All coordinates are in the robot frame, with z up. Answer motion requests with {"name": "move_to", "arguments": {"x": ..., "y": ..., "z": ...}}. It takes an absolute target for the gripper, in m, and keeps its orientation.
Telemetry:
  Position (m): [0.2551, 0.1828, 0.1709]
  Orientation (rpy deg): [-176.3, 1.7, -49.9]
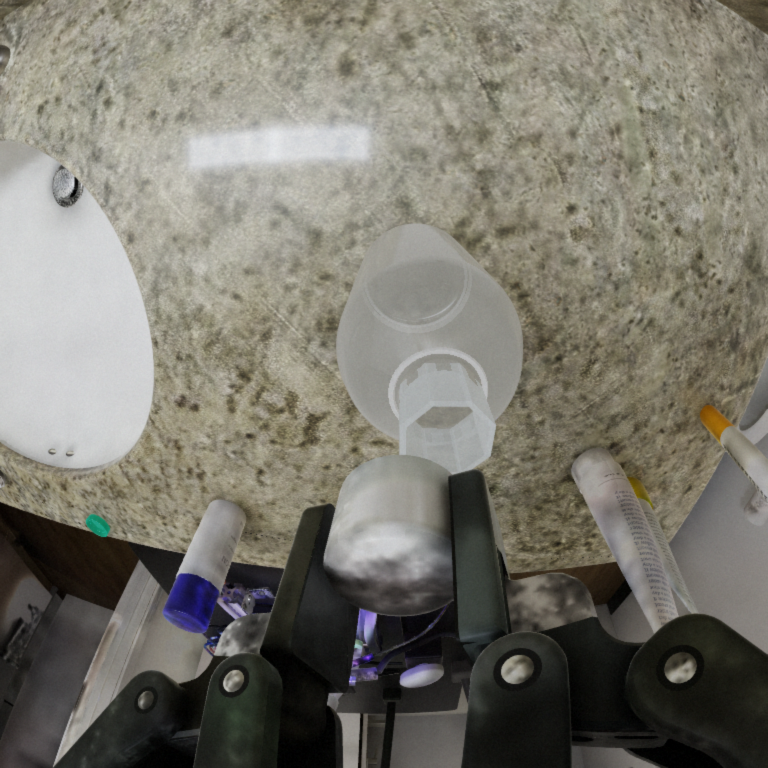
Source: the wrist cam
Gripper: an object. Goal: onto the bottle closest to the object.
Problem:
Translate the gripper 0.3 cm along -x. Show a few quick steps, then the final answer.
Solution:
Now at [0.2551, 0.1828, 0.1709]
Move by [-0.0030, 0.0000, 0.0000]
x: 0.2551 - 0.0030 = 0.2521
y: 0.1828 + 0.0000 = 0.1828
z: 0.1709 + 0.0000 = 0.1709
Answer: {"name": "move_to", "arguments": {"x": 0.2521, "y": 0.1828, "z": 0.1709}}
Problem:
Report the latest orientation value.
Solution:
[-176.3, 1.7, -49.9]
